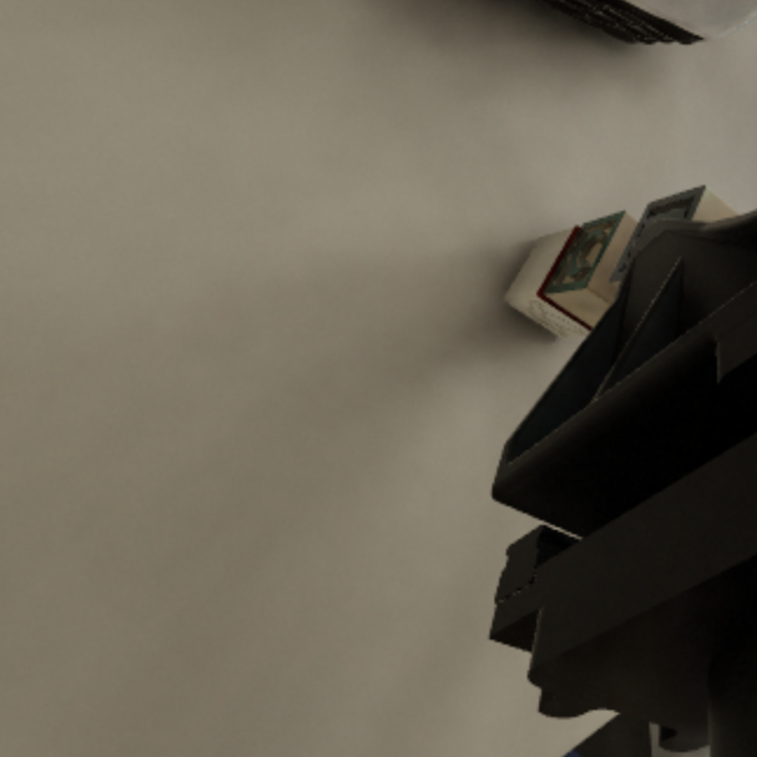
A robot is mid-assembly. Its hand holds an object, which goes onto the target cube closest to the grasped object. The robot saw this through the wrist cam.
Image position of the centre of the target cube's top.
(639, 271)

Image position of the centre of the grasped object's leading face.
(663, 266)

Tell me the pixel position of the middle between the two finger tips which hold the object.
(689, 256)

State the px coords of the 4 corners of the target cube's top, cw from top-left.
(625, 209), (687, 258), (654, 337), (584, 288)

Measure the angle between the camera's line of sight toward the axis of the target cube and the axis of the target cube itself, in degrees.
34°

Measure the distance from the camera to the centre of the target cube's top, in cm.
19.1 cm

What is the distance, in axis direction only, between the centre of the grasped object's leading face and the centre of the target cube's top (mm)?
10 mm

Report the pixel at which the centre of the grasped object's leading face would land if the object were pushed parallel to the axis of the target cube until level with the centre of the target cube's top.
(645, 269)

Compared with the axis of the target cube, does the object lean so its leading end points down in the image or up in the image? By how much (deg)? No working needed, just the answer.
down, 1°

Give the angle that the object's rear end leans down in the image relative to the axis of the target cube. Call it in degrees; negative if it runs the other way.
-1

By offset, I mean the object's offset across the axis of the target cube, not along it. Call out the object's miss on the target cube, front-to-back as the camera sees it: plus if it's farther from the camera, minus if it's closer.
+2 mm

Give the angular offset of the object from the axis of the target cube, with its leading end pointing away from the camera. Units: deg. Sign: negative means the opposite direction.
1

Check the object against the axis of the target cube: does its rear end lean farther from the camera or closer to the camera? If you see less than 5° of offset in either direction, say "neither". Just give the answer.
neither
